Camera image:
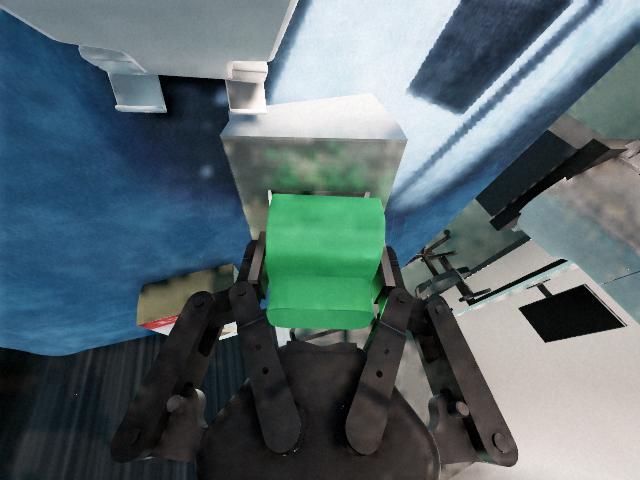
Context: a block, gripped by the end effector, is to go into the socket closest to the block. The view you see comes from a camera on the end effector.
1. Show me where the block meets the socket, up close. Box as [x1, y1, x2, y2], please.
[150, 120, 380, 350]
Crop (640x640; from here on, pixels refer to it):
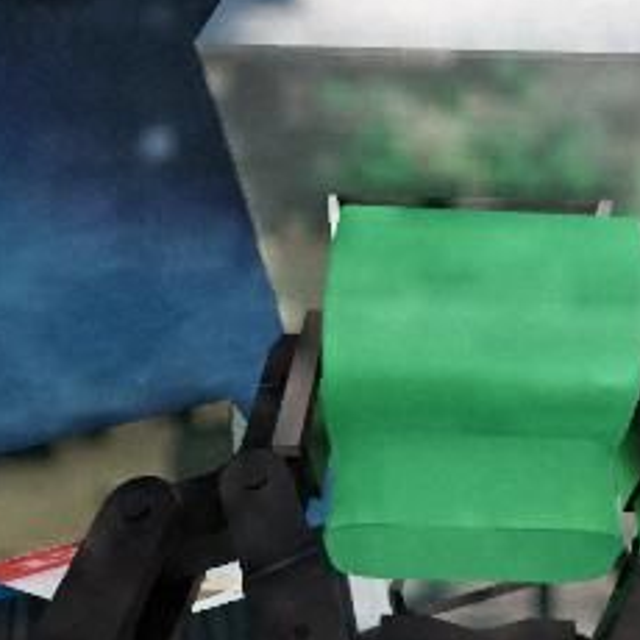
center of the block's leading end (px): (477, 307)
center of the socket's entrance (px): (463, 294)
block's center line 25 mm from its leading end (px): (476, 387)
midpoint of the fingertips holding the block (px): (477, 344)
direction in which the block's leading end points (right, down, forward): [0.01, -0.76, 0.65]
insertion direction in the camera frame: [-0.01, -0.76, 0.65]
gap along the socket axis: 9.2 mm
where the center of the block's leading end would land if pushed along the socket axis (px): (476, 282)

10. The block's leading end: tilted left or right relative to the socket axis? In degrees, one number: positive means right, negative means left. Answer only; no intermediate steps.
1.1

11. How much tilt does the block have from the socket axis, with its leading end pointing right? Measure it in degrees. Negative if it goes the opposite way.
1.1

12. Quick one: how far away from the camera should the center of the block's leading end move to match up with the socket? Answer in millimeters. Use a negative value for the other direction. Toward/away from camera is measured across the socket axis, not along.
4.5

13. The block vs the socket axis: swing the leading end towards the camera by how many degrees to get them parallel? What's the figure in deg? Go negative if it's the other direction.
0.1
